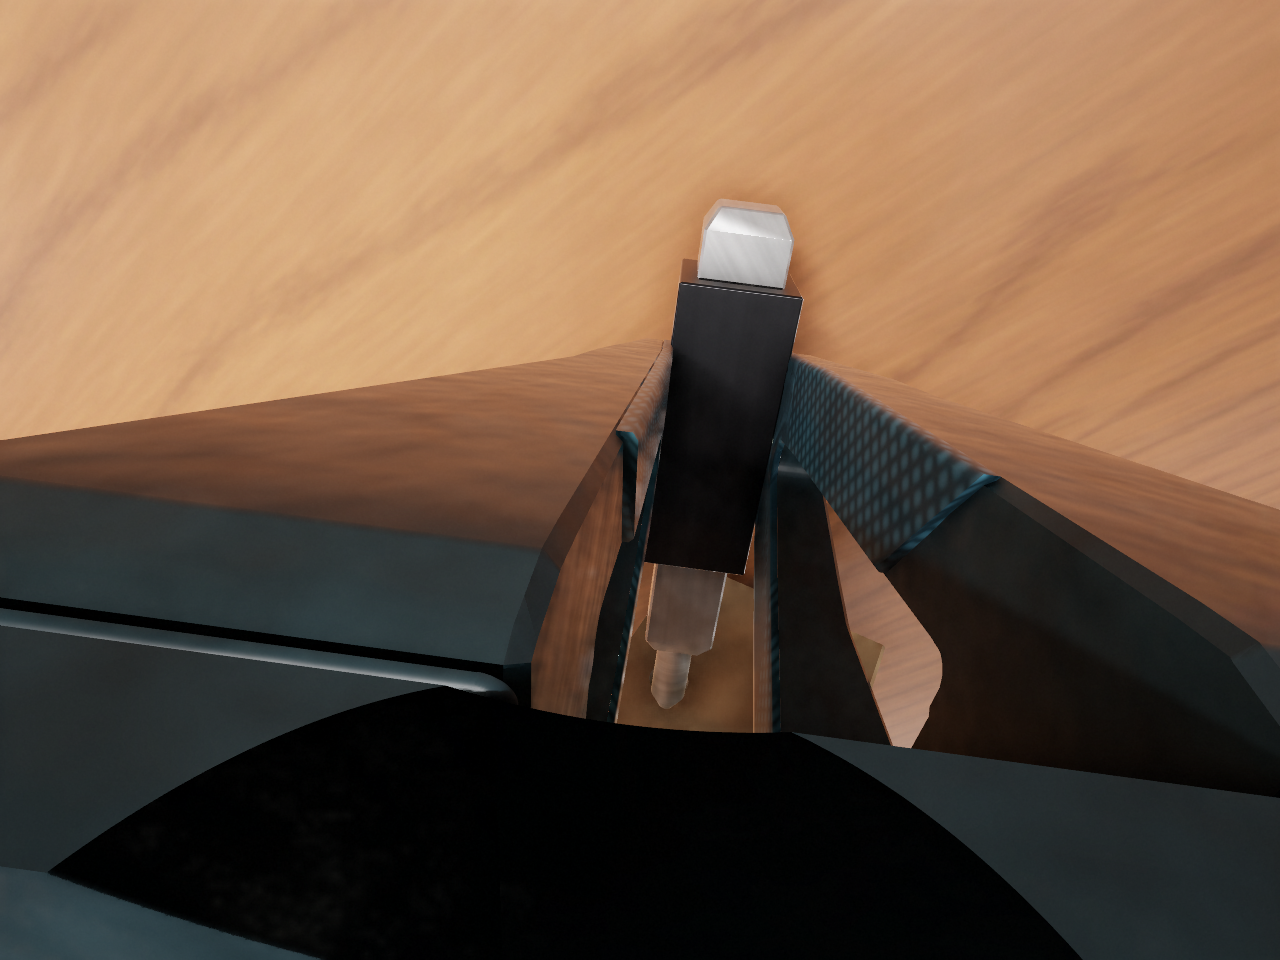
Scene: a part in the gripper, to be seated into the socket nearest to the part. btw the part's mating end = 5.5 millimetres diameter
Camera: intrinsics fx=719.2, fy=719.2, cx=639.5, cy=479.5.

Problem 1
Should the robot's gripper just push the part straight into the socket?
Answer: Not yet. Tilt the part's back end 12 degrees nearer to the camera, pivoting on its leading end. Move the part 6 mm further from the camera. Then slide it straight in.
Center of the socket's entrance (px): x=668, y=679
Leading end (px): x=665, y=704
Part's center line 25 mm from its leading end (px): x=686, y=581
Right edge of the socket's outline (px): x=688, y=683
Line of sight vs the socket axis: 36 degrees
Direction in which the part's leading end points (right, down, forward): [-0.11, 0.88, 0.47]
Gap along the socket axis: 2 mm
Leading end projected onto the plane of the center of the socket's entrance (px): x=664, y=711
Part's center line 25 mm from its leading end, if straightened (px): x=684, y=604
